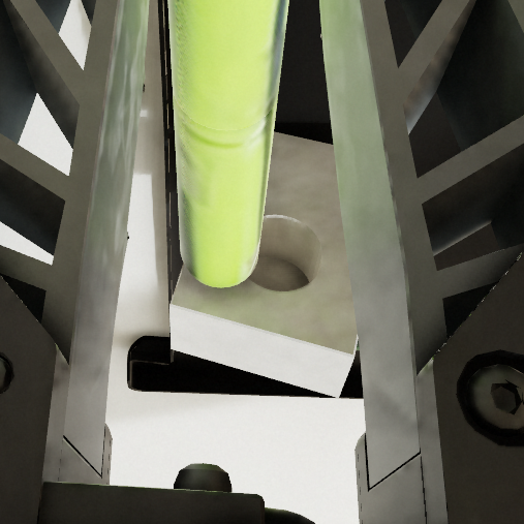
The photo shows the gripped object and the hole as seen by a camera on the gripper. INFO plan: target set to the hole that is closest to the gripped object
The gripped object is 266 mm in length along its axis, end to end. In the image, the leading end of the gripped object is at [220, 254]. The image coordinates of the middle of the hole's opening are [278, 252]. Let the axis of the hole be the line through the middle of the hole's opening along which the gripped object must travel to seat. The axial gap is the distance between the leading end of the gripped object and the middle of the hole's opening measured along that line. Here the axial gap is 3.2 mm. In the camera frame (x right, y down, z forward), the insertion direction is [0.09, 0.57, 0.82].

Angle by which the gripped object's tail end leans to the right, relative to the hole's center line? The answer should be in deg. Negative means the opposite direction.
-0.3
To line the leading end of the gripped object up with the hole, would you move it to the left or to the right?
Right
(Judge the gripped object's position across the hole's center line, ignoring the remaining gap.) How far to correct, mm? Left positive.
-14 mm
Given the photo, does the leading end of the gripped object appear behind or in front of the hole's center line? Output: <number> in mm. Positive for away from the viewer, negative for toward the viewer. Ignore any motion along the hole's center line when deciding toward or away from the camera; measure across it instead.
-5
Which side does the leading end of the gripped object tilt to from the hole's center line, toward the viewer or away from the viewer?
Away
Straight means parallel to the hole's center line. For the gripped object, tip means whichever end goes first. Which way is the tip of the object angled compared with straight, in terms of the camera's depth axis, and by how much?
Away from the camera, 2.9°
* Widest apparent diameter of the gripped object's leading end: 76 px
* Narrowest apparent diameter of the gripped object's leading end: 68 px
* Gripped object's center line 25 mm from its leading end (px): [222, 206]
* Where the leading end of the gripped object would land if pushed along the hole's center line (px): [219, 260]
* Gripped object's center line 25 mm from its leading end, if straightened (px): [223, 201]
